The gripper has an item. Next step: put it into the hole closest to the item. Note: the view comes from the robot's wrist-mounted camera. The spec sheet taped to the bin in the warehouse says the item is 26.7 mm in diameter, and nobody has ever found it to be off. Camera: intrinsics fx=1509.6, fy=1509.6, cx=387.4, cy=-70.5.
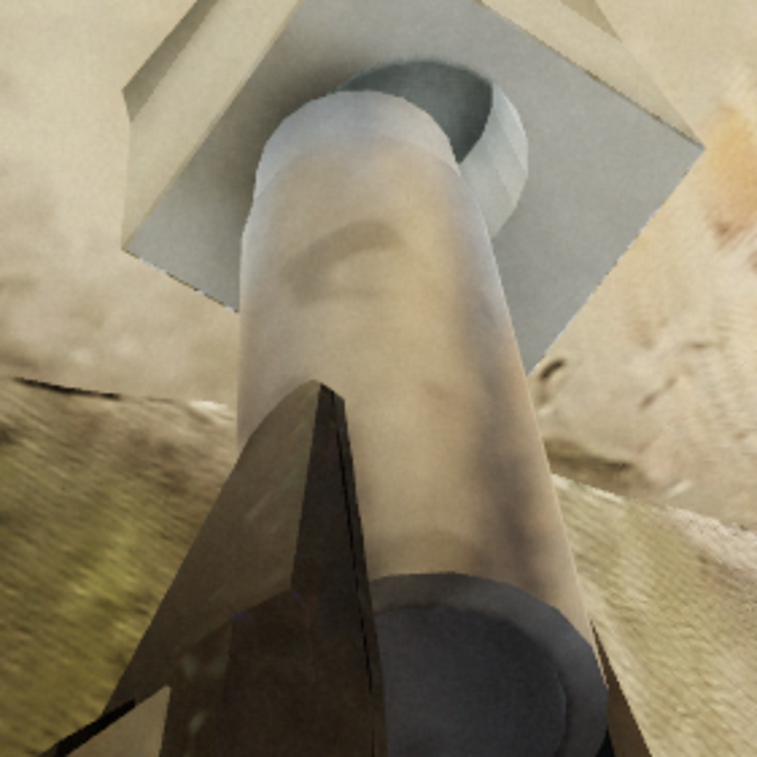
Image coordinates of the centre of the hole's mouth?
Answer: [413, 166]

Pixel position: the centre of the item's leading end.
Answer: [357, 181]

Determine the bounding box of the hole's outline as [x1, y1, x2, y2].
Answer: [296, 57, 527, 271]

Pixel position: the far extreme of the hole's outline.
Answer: [442, 267]

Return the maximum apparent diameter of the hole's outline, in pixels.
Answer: 233 px

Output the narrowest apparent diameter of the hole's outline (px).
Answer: 210 px

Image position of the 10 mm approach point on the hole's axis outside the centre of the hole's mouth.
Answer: [425, 203]

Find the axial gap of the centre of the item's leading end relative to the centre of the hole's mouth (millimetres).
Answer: 2.8 mm

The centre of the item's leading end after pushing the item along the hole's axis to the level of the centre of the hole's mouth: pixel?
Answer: [354, 171]

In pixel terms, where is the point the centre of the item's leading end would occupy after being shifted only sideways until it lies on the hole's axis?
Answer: [416, 176]

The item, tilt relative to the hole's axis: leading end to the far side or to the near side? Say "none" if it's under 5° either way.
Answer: none

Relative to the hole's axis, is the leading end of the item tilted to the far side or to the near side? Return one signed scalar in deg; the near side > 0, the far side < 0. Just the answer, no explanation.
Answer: +2
